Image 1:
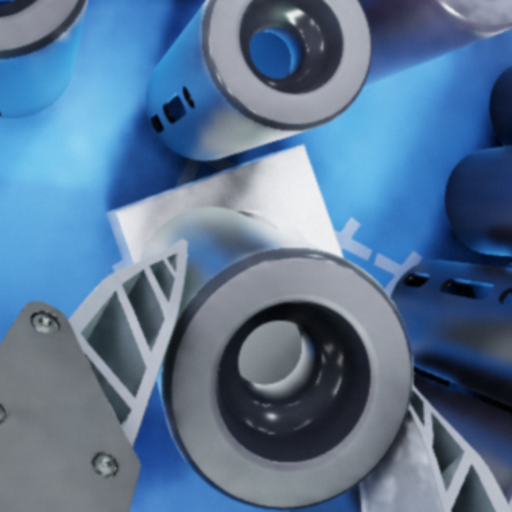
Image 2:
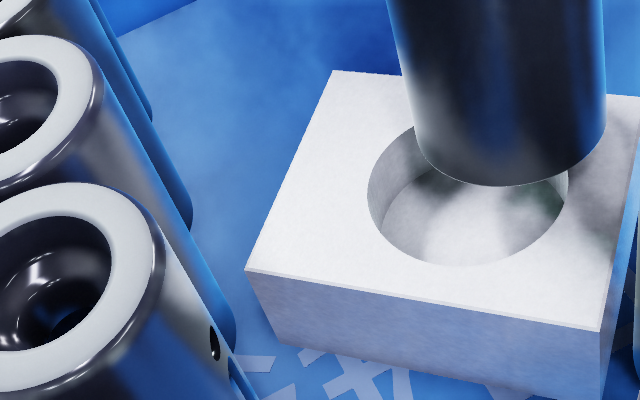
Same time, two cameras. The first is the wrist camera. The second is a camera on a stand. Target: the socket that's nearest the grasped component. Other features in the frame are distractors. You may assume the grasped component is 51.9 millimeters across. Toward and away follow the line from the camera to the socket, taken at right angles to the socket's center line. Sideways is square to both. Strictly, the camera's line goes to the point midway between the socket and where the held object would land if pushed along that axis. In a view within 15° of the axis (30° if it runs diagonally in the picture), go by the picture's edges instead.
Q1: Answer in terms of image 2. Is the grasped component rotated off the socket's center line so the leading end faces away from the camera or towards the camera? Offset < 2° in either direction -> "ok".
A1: towards
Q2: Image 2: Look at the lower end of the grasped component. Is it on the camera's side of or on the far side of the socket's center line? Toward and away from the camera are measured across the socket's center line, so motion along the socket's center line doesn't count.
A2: far side
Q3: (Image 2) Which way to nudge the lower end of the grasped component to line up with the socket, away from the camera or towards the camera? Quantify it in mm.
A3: 12 mm towards
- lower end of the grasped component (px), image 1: x=208, y=278
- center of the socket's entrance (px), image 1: x=251, y=284
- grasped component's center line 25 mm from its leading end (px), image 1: x=220, y=292
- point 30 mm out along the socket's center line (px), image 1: x=278, y=292
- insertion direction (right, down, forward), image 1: [-0.27, 0.10, 0.96]
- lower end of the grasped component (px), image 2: x=509, y=122
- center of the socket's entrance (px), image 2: x=465, y=183
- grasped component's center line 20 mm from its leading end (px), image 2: x=502, y=65
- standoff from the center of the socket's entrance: 8 mm
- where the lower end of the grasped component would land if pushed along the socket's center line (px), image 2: x=512, y=142
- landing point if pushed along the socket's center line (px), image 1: x=203, y=276
